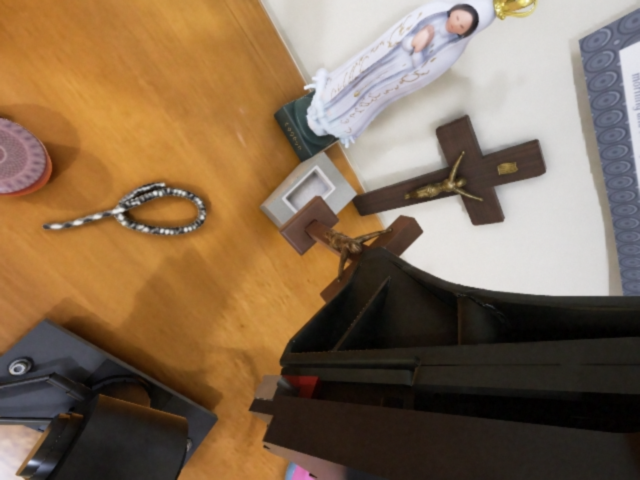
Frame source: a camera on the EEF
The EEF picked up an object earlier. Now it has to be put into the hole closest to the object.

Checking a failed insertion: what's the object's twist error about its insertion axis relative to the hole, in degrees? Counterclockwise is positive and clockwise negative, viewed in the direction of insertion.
-2°

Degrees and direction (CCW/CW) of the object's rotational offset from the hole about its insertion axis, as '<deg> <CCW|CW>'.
2 CW

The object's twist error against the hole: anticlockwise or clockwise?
The twist error is clockwise.

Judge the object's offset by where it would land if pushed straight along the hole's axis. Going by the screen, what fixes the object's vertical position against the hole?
Bring it higher

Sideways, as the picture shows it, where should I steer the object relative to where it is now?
Further right
